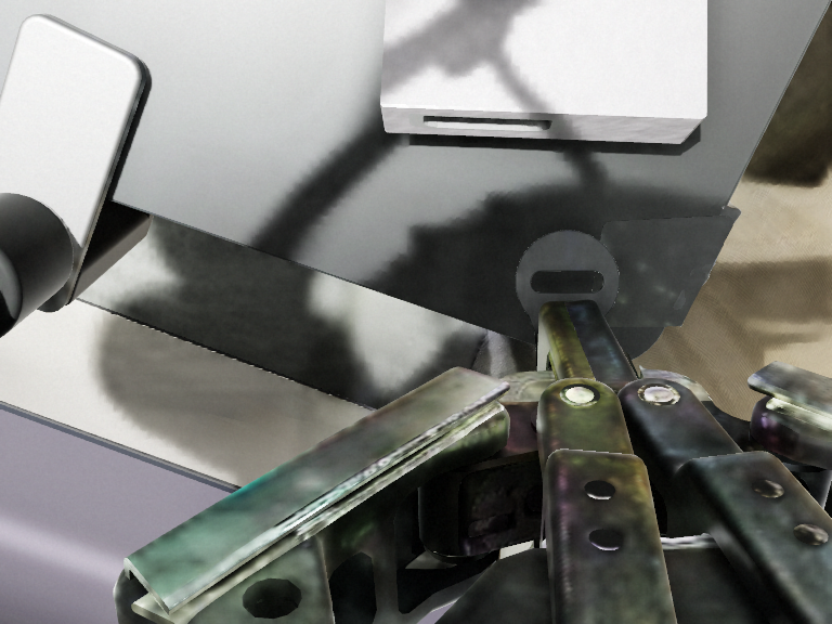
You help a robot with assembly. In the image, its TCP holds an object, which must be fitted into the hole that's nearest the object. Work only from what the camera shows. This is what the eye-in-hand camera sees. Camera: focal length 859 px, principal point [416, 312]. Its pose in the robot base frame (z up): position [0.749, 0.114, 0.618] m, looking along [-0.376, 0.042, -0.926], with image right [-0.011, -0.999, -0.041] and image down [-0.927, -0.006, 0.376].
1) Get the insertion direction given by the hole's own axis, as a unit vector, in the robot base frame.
[0.87, -0.04, -0.49]
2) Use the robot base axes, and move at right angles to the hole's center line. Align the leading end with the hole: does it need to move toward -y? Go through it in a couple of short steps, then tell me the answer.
Move to the right ≈ -17.1 mm, along [0.01, -1.00, 0.09]
Move away from the viewer ≈ -4.8 mm, along [-0.49, -0.08, -0.87]
y: -17.1 × -1.0 + -4.8 × -0.08 = 17.5 mm
Answer: No
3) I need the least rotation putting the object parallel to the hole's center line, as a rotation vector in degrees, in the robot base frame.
[-1, 8, -2]
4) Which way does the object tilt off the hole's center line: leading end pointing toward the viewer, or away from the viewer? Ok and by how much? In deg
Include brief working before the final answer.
Leading end at [566, 229]
10 mm back along its center line: [566, 278]
If it were straight, that would be at [565, 277]
The difference has a component of 1.2 px away from the viewer
At about 0.88 px/mm, that's 1.2 / 0.88 = 1.4 mm
Its back end leans asin(1.4 / 10) = 8° that way, so its leading end points toward the viewer
Answer: Toward, 8°
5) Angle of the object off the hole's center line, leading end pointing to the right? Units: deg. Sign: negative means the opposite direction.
-2
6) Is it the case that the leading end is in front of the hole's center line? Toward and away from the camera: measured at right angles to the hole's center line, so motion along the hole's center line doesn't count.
No
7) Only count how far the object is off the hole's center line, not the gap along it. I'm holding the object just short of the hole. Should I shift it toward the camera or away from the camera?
I should shift it toward the camera.
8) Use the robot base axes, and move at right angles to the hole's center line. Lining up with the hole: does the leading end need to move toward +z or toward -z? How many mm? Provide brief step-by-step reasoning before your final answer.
Move to the right ≈ -17.1 mm, along [0.01, -1.00, 0.09]
Move away from the viewer ≈ -4.8 mm, along [-0.49, -0.08, -0.87]
z: -17.1 × 0.09 + -4.8 × -0.87 = 2.6 mm
Answer: +z, 2.6 mm
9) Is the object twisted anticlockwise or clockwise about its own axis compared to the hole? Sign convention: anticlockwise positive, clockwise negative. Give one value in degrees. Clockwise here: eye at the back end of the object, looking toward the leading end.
5
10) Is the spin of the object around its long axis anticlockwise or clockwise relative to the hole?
Anticlockwise
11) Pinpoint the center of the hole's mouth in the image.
[486, 123]
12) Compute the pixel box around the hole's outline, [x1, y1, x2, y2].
[422, 115, 551, 130]
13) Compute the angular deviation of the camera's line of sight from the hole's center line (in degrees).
70°
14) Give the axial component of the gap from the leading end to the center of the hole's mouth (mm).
20.8 mm
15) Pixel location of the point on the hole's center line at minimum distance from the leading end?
[482, 222]
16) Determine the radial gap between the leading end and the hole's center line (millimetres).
17.7 mm
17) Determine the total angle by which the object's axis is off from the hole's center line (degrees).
8°
